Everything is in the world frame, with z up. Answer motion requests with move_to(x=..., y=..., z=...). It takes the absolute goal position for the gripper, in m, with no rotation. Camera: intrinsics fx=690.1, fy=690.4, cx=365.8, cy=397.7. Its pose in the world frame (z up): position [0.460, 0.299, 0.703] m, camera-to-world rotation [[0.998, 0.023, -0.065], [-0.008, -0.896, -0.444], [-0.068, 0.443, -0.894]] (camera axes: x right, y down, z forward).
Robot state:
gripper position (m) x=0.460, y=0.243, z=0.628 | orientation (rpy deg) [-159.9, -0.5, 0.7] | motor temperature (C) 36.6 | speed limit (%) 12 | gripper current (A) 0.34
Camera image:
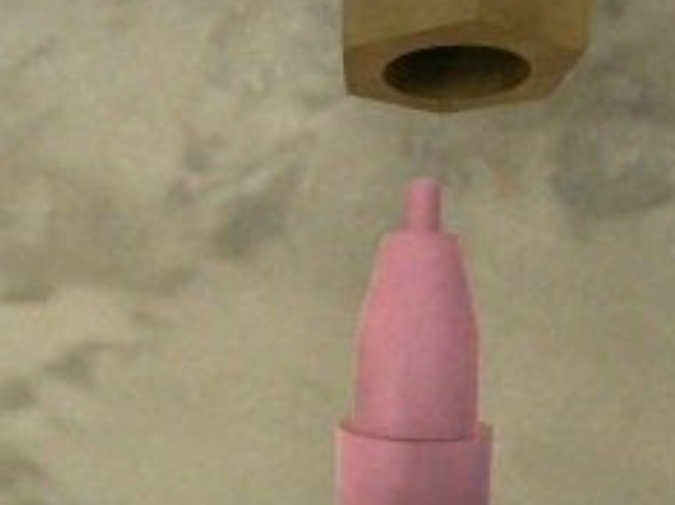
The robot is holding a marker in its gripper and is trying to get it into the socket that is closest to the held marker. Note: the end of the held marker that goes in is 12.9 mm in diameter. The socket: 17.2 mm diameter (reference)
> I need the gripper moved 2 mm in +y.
move_to(x=0.460, y=0.245, z=0.628)
